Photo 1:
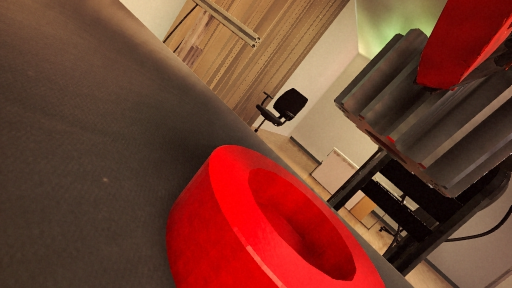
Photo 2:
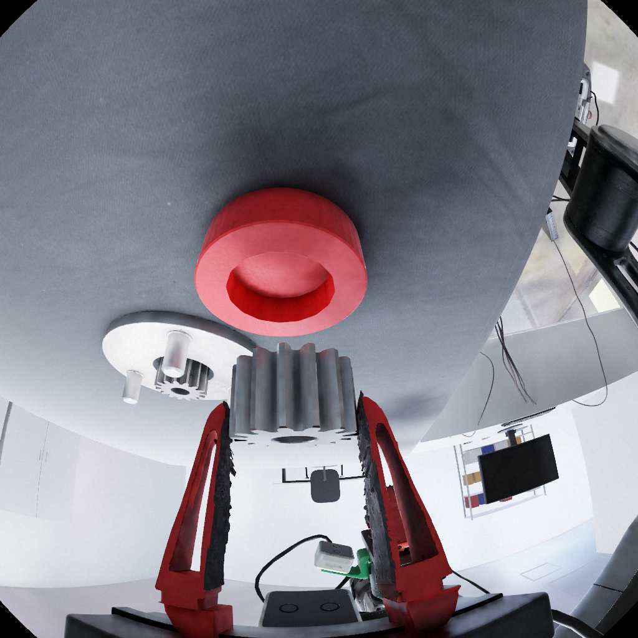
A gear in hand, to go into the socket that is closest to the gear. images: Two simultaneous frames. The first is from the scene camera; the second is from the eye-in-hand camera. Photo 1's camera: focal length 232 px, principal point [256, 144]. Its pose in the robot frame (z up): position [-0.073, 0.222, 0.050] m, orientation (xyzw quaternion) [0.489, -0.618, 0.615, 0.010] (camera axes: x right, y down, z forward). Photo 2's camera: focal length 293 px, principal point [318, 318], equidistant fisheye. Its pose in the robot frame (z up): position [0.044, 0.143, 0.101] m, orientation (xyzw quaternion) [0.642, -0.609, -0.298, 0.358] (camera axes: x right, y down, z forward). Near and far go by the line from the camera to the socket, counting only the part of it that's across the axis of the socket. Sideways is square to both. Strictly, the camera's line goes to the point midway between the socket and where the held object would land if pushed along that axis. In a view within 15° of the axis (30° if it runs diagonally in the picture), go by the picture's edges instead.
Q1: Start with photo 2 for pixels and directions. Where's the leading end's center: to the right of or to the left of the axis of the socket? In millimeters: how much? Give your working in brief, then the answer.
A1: Leading end at [292, 369], socket at [280, 292]
Gap along the axis ≈ 34.2 mm
Pushed straight in, it lands at [292, 295]
Its miss has a component of 11.7 px right
Scale that way ≈ 2.39 px/mm
Offset = 11.7 / 2.39 = 4.9 mm
Answer: right, 4.9 mm

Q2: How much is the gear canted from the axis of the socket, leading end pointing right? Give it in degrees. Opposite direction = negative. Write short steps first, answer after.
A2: Leading end at [292, 369]
20 mm back along its center line: [294, 424]
If it were straight, that would be at [293, 423]
The difference has a component of 0.6 px right
At about 3.02 px/mm, that's 0.6 / 3.02 = 0.2 mm
Its rear end leans asin(0.2 / 20) = 1° that way, so its leading end points left
Answer: -1

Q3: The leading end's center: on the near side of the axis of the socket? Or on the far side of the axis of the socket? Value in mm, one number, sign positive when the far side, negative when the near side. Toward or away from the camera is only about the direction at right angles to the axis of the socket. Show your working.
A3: Photo 2: leading end at [292, 369], socket at [280, 292]
Photo 1: leading end at [384, 145], socket at [301, 214]
Let g be the gap along the axis, d the offset away from photo 2's camera, and s the offset to the right in photo 2
s ≈ 4.9 mm
In photo 2 it looks 27.4 mm out along the axis: 0.77 g + 0.64 d - 0.02 s = 27.4
In photo 1 it looks 3.4 mm across the axis (right is positive): 0.95 d + 0.32 s = 3.4
Solving: g = 34.1 mm, d = 1.9 mm
Answer: 1.9

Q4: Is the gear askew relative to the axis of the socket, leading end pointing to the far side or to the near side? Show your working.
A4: Leading end at [292, 369]
20 mm back along its center line: [294, 424]
If it were straight, that would be at [293, 423]
The difference has a component of 0.5 px to the far side
At about 0.73 px/mm, that's 0.5 / 0.73 = 0.7 mm
Its rear end leans asin(0.7 / 20) = 2° that way, so its leading end points to the near side
Answer: near side
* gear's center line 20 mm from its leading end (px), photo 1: [438, 96]
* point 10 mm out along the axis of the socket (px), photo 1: [321, 194]
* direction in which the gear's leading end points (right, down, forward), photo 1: [-0.64, 0.72, 0.26]
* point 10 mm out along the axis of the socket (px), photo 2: [279, 311]
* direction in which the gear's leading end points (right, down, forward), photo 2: [-0.06, -0.84, 0.53]
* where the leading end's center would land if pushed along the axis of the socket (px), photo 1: [311, 219]

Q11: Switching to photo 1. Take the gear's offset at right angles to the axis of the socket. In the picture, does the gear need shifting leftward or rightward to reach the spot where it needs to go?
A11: It needs shifting leftward.

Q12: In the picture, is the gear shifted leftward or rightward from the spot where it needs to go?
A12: It's shifted rightward.
